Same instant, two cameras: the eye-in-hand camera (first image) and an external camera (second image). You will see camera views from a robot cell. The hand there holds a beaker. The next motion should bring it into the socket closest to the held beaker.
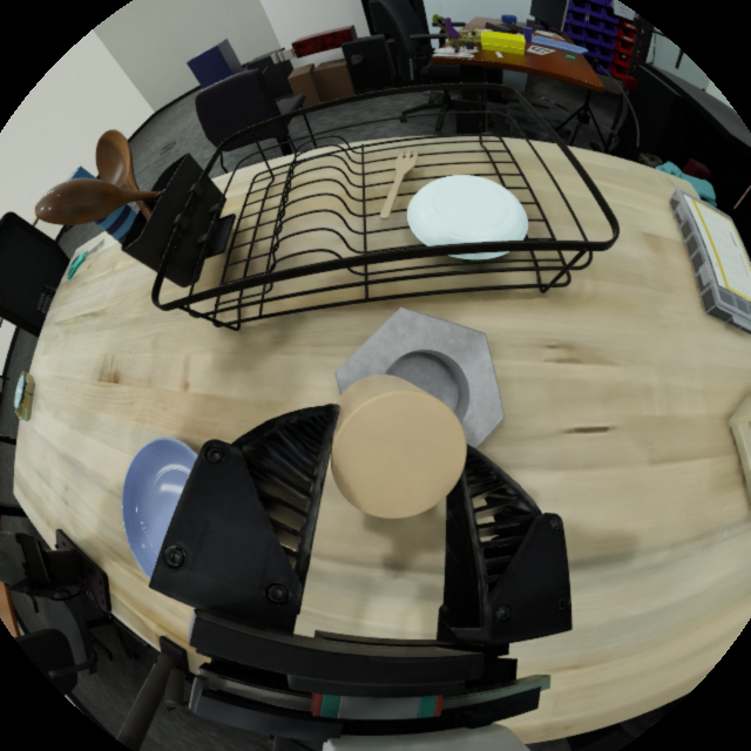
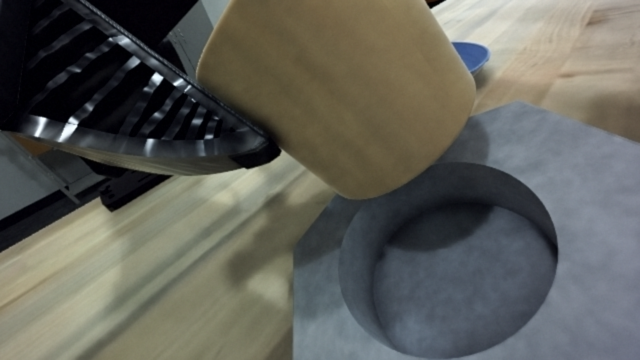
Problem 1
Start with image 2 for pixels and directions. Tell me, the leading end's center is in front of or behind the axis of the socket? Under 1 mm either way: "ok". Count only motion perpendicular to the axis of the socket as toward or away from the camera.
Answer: behind
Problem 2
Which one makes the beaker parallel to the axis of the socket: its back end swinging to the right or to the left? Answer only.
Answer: right
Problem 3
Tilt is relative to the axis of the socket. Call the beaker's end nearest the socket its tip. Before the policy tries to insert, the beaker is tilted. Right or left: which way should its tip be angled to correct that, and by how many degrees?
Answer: Left, 7 degrees
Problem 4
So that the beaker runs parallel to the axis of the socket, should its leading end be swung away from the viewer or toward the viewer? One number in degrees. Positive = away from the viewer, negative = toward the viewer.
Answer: 1
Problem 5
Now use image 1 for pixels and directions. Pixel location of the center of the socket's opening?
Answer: (425, 397)
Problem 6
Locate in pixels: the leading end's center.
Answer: (381, 423)
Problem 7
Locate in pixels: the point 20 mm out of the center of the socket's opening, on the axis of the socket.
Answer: (433, 400)
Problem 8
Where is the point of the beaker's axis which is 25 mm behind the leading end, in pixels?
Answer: (388, 436)
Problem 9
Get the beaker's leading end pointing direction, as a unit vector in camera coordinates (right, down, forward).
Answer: [-0.13, -0.11, 0.98]
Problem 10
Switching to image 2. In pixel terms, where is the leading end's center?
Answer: (390, 132)
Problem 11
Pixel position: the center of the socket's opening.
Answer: (419, 238)
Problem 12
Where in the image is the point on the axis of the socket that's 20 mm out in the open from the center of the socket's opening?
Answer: (386, 199)
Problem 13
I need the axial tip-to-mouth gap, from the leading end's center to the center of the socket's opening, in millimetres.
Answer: 18
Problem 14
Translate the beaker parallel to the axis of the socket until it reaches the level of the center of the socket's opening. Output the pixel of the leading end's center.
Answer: (413, 165)
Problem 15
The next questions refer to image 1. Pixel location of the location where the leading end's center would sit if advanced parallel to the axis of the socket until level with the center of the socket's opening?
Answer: (378, 418)
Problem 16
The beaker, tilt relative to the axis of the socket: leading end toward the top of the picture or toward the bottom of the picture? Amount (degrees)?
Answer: 5° up
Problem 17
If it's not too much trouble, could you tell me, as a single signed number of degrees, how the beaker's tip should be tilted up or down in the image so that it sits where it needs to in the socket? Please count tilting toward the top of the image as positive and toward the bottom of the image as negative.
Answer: -5°
